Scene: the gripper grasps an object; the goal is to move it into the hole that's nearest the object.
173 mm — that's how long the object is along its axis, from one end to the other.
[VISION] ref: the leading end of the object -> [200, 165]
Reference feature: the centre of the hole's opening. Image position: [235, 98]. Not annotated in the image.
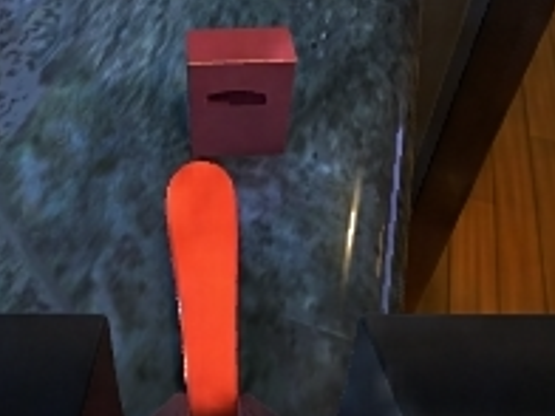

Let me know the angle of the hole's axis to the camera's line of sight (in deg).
46°
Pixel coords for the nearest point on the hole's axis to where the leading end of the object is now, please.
[243, 155]
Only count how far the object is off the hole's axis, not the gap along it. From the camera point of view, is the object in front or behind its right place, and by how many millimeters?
Behind, 3.1 mm
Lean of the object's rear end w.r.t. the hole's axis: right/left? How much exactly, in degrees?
0°
